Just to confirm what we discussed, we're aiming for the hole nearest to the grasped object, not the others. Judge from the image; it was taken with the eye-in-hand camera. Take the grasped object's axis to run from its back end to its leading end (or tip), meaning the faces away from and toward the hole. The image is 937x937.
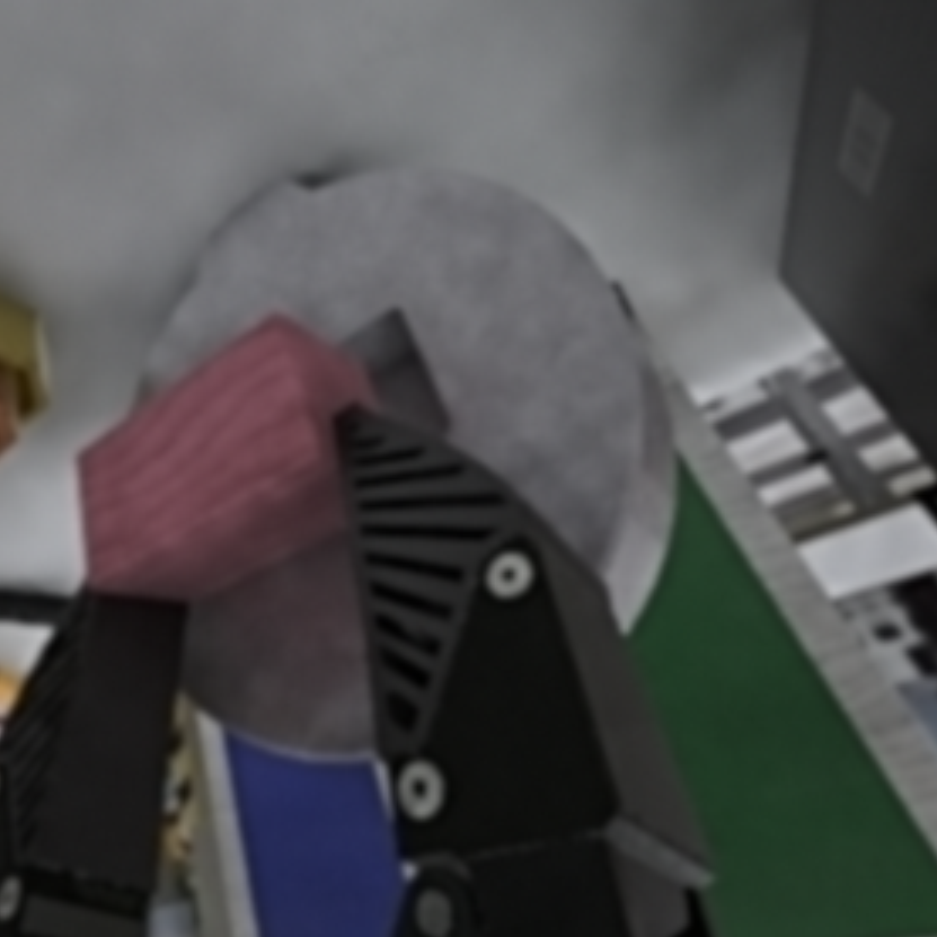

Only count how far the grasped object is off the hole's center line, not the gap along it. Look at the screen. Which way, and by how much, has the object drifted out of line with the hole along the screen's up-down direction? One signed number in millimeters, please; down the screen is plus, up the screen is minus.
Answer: +15.8 mm
